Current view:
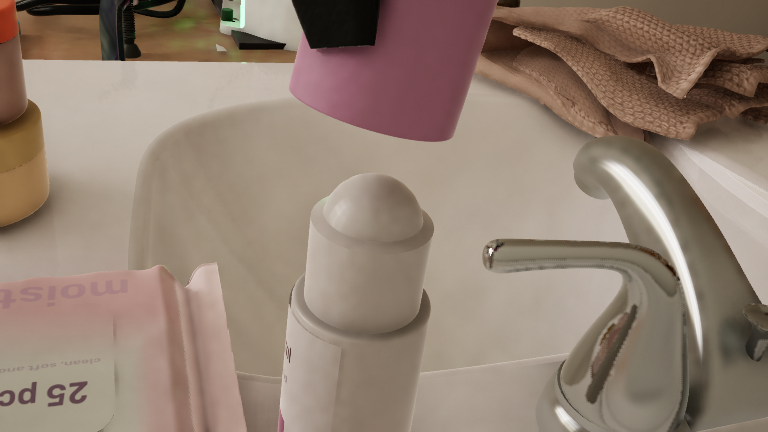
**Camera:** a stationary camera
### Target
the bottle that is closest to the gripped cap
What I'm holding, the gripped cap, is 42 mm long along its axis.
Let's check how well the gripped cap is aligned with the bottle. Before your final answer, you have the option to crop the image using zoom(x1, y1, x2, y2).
zoom(240, 0, 560, 320)
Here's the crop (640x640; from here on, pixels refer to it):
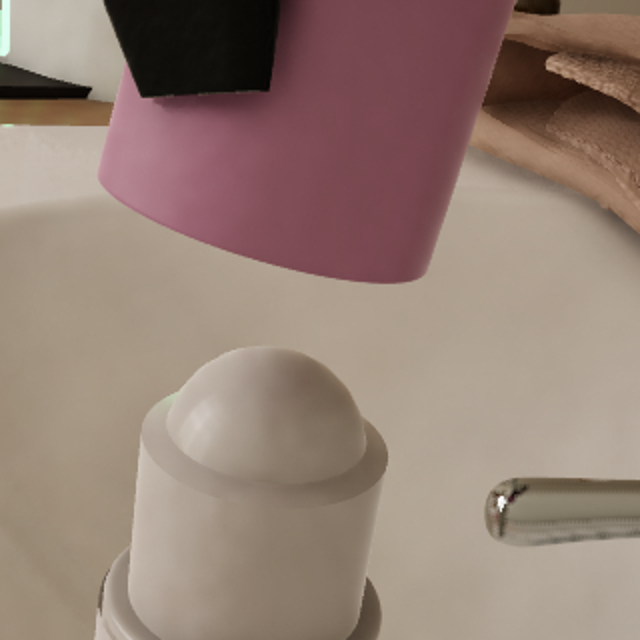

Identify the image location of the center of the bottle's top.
(276, 358)

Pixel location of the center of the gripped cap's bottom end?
(263, 220)

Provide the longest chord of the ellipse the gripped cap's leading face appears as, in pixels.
344

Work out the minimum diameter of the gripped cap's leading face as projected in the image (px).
74

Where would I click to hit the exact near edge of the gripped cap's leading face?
(260, 263)

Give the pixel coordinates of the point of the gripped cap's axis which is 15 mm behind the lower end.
(303, 84)

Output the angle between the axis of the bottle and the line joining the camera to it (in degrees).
63

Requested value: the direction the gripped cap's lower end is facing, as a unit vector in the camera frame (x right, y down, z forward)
[-0.28, 0.90, 0.34]

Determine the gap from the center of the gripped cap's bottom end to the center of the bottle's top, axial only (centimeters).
2.0

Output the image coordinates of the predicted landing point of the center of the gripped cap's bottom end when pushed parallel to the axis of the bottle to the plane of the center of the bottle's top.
(243, 382)

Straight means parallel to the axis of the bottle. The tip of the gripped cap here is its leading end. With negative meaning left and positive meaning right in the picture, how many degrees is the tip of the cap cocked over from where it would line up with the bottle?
-9°

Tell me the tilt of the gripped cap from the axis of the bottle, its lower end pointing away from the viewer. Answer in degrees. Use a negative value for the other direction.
-9

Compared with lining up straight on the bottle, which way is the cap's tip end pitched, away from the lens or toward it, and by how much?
Toward the lens, 9°

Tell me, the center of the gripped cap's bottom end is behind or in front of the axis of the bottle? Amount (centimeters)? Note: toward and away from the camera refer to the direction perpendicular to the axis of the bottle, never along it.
0.7 cm in front

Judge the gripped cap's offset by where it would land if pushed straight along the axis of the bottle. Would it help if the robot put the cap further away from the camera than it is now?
Yes

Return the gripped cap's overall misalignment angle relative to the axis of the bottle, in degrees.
13
